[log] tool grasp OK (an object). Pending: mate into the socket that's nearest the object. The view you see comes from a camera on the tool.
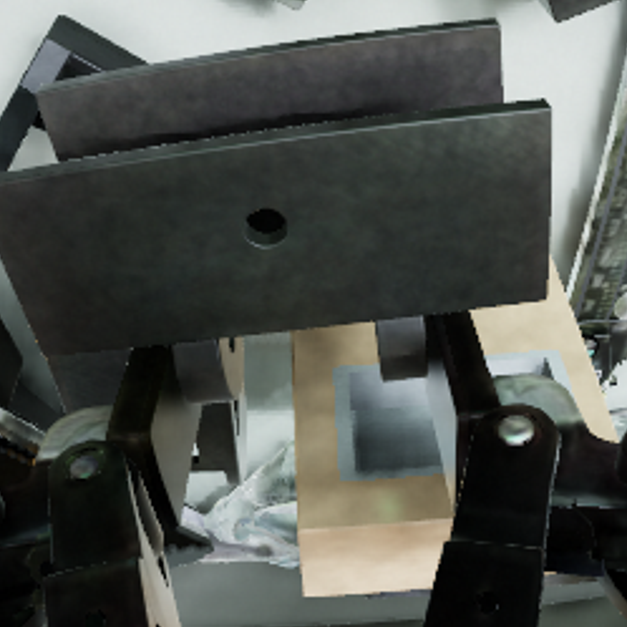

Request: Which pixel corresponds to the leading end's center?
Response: (311, 374)

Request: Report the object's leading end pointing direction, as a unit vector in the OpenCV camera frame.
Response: [0.18, 0.77, 0.61]

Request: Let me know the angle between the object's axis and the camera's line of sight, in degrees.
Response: 45

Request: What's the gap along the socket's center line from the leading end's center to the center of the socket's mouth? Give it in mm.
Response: 18.1 mm

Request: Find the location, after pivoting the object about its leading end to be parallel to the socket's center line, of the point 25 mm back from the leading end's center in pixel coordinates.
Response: (304, 271)

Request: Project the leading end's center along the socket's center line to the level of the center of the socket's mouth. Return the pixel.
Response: (315, 433)

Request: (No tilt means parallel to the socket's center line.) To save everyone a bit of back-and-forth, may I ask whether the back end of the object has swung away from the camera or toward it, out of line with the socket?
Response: Away

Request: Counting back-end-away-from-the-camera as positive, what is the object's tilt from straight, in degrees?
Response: 3 degrees

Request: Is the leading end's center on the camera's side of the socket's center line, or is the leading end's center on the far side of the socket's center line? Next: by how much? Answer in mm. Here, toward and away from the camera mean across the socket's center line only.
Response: 7.0 mm to the camera's side

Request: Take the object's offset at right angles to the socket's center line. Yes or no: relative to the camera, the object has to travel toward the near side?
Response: No

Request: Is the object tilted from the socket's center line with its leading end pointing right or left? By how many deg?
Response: 5° right

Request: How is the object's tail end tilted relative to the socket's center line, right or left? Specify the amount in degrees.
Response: 5° left

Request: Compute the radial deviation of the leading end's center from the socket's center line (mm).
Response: 29.3
